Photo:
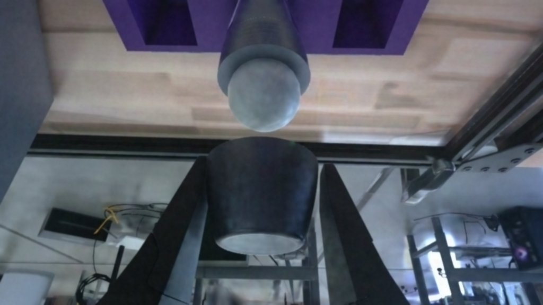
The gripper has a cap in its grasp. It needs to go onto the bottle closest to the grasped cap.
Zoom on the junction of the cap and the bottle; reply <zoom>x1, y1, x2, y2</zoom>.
<zoom>170, 40, 390, 260</zoom>
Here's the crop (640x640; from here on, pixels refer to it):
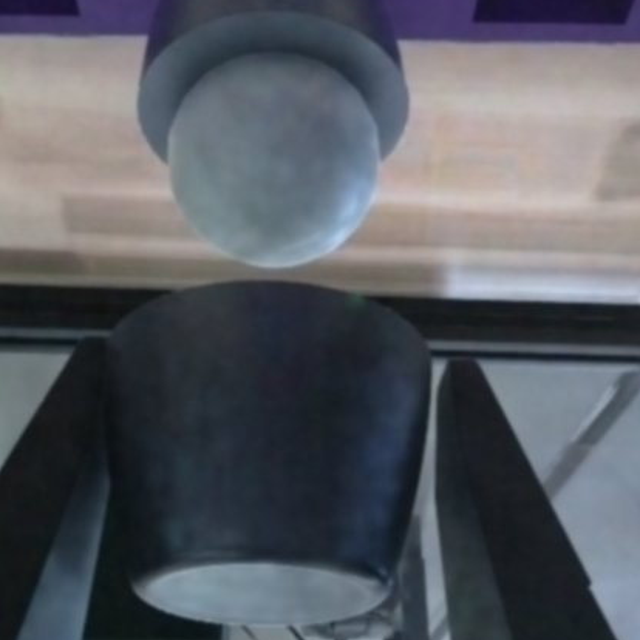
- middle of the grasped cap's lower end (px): (268, 370)
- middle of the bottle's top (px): (271, 245)
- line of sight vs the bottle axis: 53 degrees
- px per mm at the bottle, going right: 6.7
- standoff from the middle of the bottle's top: 20.6 mm
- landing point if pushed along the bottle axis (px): (272, 251)
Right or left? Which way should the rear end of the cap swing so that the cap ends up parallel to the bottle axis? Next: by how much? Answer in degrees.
0 degrees
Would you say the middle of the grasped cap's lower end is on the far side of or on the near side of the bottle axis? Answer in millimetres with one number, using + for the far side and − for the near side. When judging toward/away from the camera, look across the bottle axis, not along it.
1.6
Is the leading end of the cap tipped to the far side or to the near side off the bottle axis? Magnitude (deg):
0 degrees
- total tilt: 0 degrees
